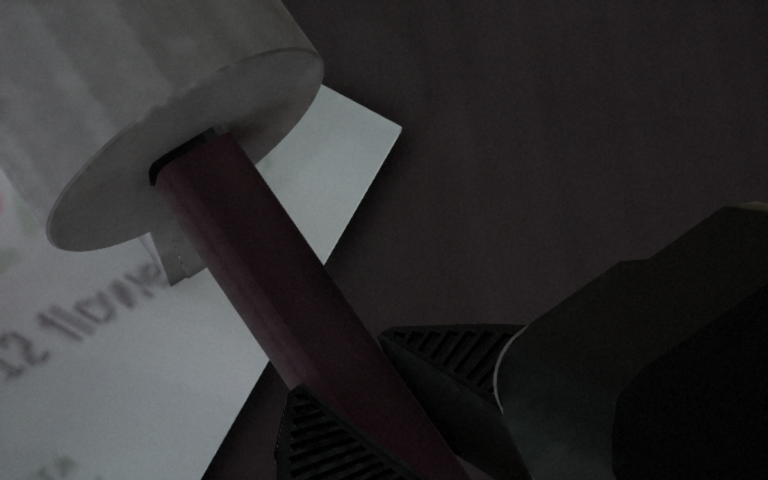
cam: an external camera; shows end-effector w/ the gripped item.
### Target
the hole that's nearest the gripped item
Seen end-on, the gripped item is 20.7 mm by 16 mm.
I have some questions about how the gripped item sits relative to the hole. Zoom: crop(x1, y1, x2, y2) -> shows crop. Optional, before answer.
crop(30, 50, 420, 440)
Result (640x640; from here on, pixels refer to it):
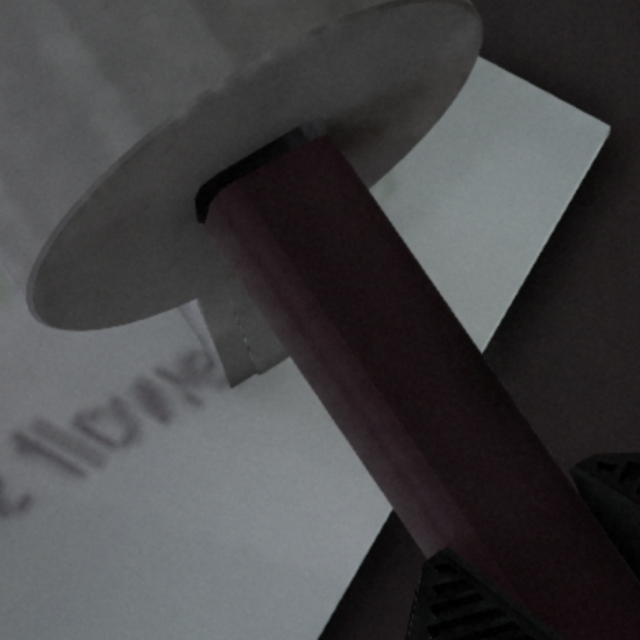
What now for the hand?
Turn the gripped item 9° anticlockwise, as seen from its rear end. Shift the gripped item 0.1 cm further from the camera. Then slide it straight in.
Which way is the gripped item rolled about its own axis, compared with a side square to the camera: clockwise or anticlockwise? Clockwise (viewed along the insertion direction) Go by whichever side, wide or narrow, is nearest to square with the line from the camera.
Clockwise
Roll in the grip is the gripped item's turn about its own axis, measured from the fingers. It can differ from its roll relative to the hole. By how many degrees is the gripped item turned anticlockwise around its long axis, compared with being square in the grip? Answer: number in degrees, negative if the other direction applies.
-6
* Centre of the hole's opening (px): x=261, y=171
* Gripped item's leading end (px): x=268, y=183
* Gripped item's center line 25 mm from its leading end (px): x=364, y=323
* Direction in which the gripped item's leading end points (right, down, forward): [-0.56, -0.80, 0.21]
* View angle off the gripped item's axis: 73°
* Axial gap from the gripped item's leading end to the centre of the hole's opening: 0.2 cm
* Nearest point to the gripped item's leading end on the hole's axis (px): x=269, y=183
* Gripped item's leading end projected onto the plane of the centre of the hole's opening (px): x=259, y=170
